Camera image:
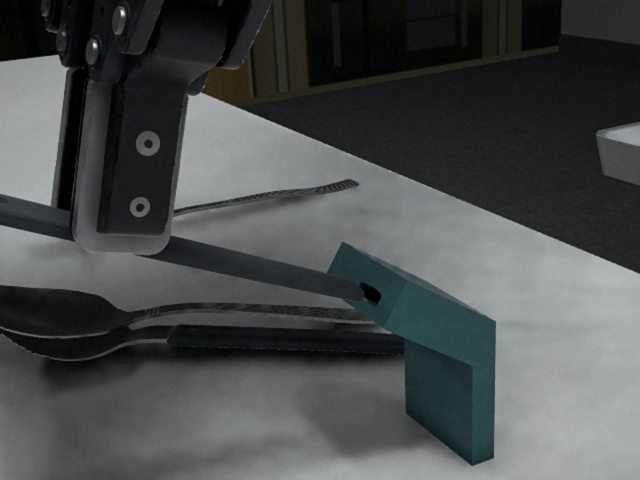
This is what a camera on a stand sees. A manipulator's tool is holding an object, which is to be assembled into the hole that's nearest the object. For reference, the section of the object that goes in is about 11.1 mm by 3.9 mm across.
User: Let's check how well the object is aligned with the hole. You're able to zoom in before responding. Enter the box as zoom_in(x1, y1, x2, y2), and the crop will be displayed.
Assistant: zoom_in(250, 160, 450, 360)
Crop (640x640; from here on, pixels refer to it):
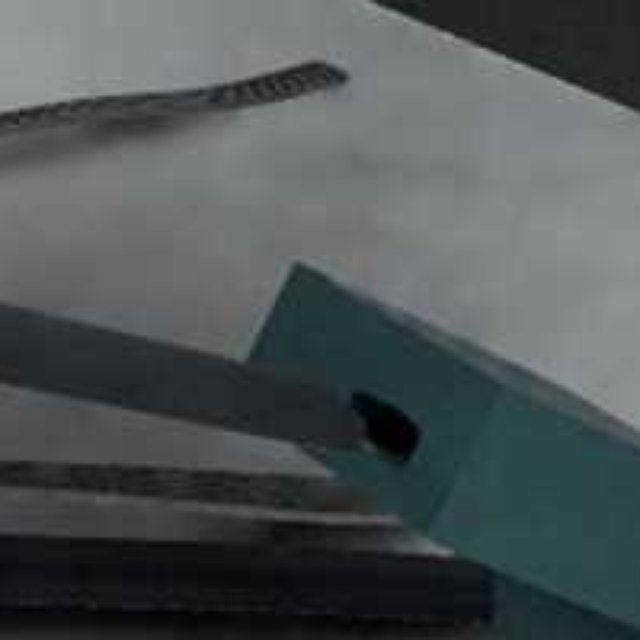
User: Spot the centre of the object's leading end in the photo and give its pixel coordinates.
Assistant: x=343, y=418
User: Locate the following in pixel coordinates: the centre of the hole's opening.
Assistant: x=380, y=426
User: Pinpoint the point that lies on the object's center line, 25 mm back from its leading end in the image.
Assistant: x=102, y=361
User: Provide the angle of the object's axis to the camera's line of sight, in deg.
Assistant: 55 degrees
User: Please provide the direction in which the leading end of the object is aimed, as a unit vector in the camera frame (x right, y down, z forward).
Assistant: [0.82, 0.21, 0.54]
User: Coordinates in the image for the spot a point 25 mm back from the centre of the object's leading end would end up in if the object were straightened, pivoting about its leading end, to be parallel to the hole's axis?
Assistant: x=120, y=320
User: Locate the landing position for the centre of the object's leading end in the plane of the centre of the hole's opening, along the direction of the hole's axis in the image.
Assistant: x=388, y=437
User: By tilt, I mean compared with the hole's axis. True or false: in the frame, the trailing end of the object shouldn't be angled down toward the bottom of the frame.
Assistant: True
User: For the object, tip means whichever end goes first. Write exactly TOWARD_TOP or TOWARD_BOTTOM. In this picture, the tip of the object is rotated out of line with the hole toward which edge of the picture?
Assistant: TOWARD_TOP
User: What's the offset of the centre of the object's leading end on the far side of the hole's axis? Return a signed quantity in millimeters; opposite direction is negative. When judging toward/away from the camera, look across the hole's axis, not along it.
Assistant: -2
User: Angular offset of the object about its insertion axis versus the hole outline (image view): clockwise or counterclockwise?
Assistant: clockwise
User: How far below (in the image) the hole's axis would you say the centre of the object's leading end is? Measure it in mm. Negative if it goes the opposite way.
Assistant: 1
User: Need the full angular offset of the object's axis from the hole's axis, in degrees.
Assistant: 9 degrees
